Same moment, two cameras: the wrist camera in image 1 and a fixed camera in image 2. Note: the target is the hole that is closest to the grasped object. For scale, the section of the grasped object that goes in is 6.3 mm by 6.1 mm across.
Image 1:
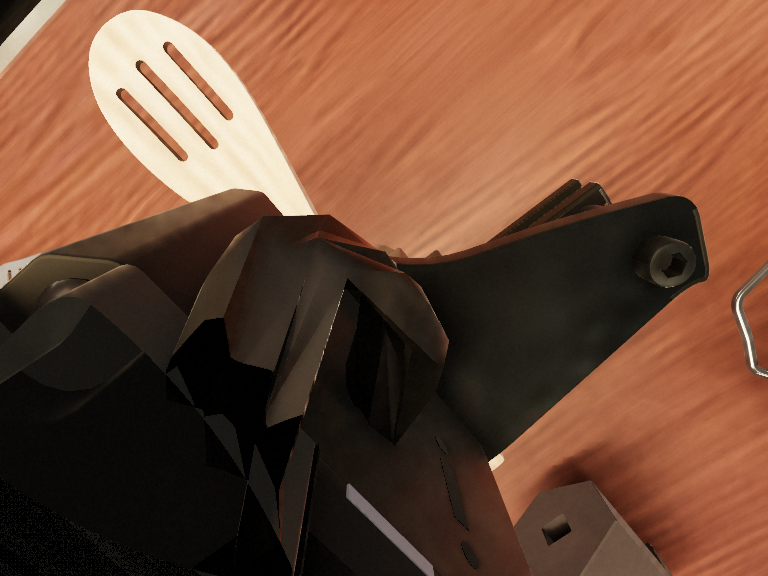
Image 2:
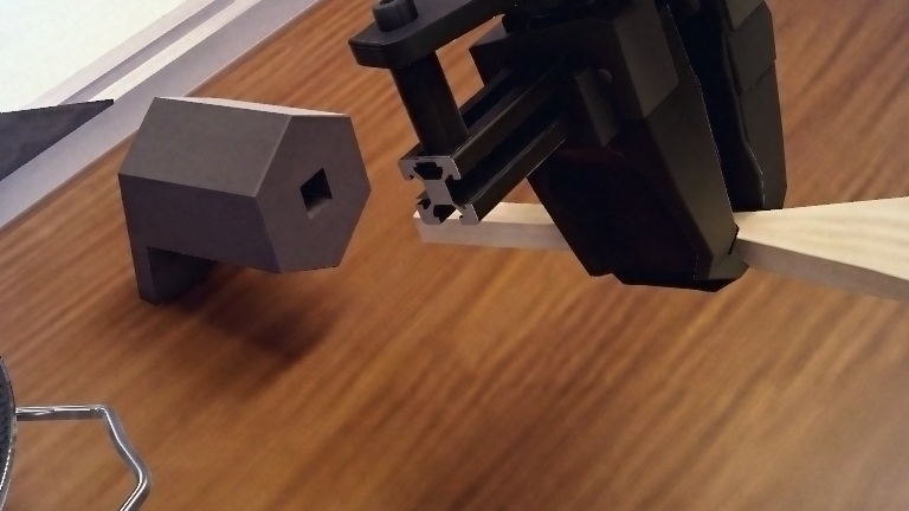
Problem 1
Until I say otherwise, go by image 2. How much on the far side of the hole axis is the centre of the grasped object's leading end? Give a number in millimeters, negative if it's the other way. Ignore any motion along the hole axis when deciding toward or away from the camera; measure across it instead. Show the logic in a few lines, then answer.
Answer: Image 2: leading end at (423, 220), hole at (316, 193)
Image 1: leading end at (494, 461), hole at (555, 529)
Let g be the gap along the axis, d the offset away from image 2's camera, and s the offset downward in image 2
s ≈ 1.7 mm
In image 2 it looks 21.0 mm out along the axis: 0.77 g + 0.64 d = 21.0
In image 1 it looks -0.7 mm across the axis (right is positive): -0.63 d + 0.78 s = -0.7
Solving: g = 24.6 mm, d = 3.2 mm
=> 3.2
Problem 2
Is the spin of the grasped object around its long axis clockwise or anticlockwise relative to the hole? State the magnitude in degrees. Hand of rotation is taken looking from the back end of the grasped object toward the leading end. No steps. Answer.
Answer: 1° anticlockwise
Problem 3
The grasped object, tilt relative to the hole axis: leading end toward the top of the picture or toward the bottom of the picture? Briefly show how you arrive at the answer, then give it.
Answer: Leading end at (423, 220)
50 mm back along its center line: (648, 229)
If it were straight, that would be at (657, 260)
The difference has a component of 29.8 px toward the top of the picture
At about 5.85 px/mm, that's 29.8 / 5.85 = 5.1 mm
Its back end leans asin(5.1 / 50) = 6° that way, so its leading end points toward the bottom of the picture
=> down
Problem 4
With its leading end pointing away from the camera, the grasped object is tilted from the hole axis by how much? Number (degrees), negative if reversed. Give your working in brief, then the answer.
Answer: Leading end at (423, 220)
50 mm back along its center line: (648, 229)
If it were straight, that would be at (657, 260)
The difference has a component of 11.5 px nearer to the camera
At about 2.62 px/mm, that's 11.5 / 2.62 = 4.4 mm
Its back end leans asin(4.4 / 50) = 5° that way, so its leading end points further from the camera
=> 5
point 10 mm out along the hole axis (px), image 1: (533, 503)
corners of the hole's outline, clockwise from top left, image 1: (540, 527), (563, 513), (571, 531), (548, 546)
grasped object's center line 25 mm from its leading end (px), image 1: (440, 401)
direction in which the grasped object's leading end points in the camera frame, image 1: [0.64, 0.74, 0.21]
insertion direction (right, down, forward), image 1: [0.64, 0.76, 0.08]
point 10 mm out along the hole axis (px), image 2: (355, 200)
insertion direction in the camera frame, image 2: [-0.82, -0.15, 0.56]
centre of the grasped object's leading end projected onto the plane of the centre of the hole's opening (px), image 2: (325, 203)
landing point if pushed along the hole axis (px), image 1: (548, 524)
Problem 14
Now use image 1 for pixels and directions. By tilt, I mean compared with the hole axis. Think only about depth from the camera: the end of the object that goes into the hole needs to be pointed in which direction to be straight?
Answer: Toward the camera
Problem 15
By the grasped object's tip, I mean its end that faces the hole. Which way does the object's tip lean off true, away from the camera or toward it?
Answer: Away
